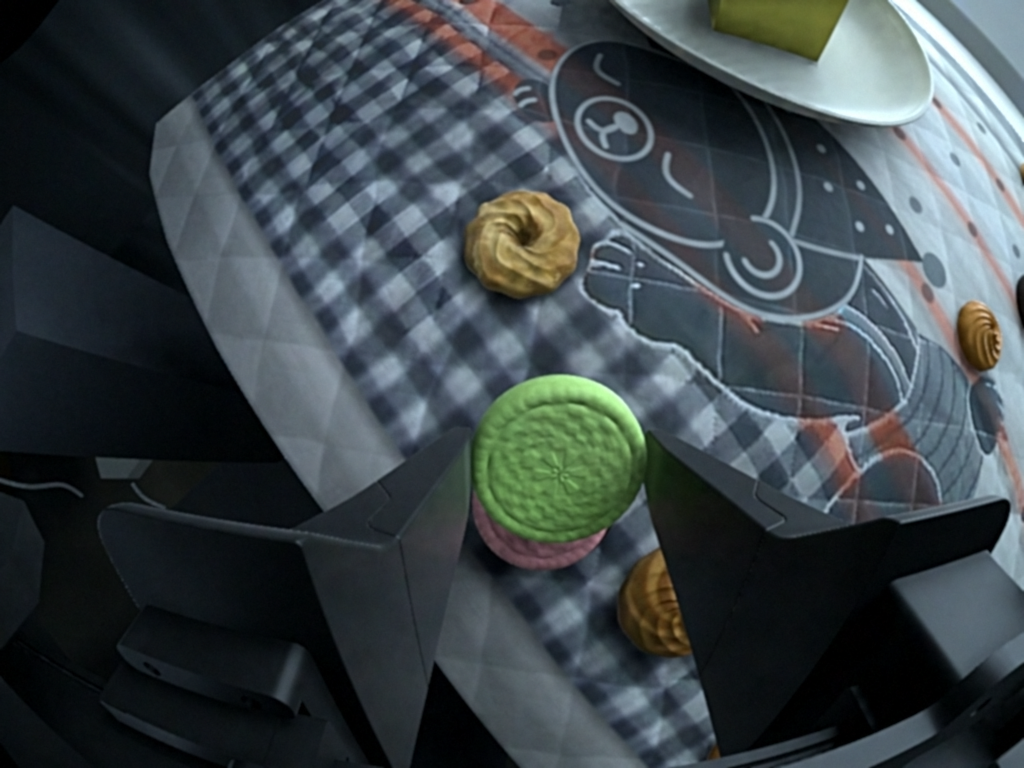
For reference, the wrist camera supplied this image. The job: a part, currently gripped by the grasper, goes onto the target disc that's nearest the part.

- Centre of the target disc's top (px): (542, 503)
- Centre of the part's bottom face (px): (556, 454)
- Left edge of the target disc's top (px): (472, 502)
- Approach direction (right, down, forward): [0.07, 0.15, 0.99]
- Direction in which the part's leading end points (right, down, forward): [0.01, -0.29, 0.96]
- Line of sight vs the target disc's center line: 6°
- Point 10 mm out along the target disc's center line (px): (542, 507)

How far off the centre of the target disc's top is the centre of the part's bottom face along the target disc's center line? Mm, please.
Can't tell exactly from nearly end-on: roughly 2 to 16 mm. A side view would help.
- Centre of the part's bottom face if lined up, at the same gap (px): (542, 508)

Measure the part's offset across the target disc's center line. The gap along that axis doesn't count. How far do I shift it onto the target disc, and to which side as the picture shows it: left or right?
4 mm to the left

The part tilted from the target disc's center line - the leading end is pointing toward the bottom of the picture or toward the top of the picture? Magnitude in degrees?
26° up

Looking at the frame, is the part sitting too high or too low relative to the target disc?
Too high
